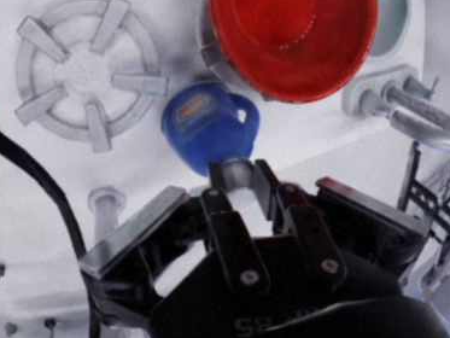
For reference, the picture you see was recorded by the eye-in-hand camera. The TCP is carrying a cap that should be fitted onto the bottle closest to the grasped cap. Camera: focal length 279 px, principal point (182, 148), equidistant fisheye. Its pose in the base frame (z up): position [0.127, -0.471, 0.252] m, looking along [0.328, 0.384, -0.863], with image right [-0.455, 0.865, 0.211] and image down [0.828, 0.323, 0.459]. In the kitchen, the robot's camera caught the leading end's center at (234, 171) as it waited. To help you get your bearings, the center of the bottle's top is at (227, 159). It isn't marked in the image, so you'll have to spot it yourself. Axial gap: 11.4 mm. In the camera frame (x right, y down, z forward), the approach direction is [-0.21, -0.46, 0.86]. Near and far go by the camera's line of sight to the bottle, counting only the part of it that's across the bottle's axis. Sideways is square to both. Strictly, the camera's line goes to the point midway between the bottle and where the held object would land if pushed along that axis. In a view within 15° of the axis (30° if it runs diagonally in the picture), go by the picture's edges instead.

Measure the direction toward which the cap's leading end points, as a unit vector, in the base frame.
[-0.24, 0.12, -0.96]
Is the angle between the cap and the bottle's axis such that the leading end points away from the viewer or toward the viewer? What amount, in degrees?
1° toward
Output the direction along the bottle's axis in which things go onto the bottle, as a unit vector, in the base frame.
[0.00, 0.00, -1.00]
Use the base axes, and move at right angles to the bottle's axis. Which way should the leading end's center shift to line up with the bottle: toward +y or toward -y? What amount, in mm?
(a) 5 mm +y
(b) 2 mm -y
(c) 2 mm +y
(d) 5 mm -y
b
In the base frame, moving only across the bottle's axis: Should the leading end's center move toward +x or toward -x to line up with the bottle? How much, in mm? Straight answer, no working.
2 mm -x
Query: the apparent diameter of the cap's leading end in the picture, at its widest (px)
40
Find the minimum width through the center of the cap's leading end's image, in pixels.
30
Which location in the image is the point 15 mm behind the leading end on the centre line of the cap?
(237, 187)
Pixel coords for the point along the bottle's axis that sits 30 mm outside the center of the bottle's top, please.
(245, 184)
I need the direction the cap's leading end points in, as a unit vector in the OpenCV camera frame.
[0.01, -0.61, 0.79]
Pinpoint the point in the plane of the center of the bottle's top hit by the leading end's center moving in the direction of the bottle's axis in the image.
(228, 162)
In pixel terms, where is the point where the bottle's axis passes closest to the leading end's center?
(233, 168)
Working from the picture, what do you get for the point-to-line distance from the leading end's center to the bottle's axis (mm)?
2
